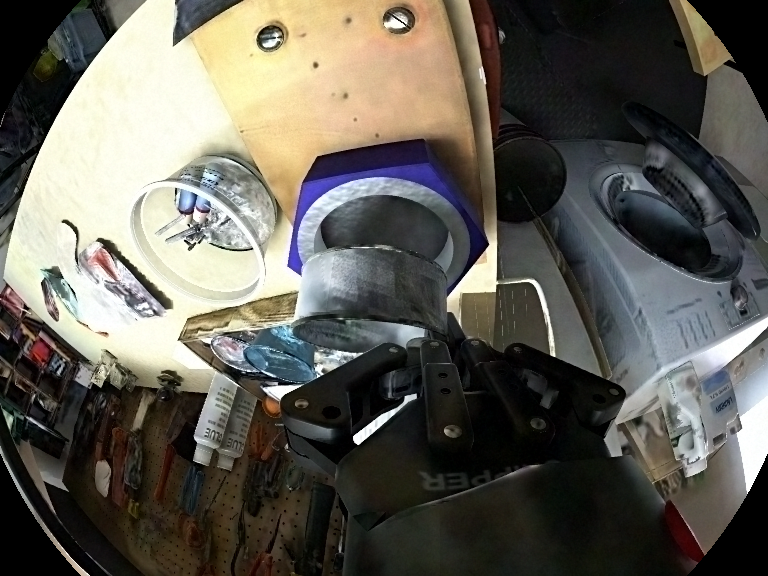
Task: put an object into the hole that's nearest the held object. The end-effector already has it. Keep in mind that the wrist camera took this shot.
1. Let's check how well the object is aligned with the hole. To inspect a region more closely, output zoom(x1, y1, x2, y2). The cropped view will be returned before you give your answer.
zoom(230, 130, 480, 380)
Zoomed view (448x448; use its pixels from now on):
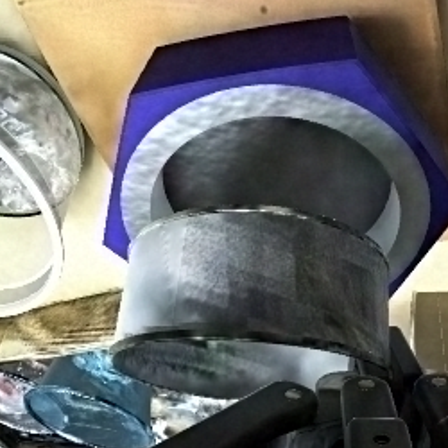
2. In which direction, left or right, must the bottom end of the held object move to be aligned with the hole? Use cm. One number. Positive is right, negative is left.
0.44
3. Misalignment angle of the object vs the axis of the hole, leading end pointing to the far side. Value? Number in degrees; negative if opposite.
-18
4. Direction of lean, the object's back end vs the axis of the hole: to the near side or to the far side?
Far side
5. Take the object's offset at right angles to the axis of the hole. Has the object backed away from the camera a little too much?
Yes
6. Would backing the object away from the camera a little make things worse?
Yes
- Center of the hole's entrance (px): (274, 224)
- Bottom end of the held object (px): (258, 271)
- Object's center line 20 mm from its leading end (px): (253, 330)
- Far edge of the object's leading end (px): (256, 314)
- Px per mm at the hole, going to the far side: 2.2
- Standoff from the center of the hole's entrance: 1.82 cm
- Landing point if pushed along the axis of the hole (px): (261, 232)
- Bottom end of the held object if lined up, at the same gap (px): (272, 263)
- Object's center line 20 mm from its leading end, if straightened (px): (254, 320)
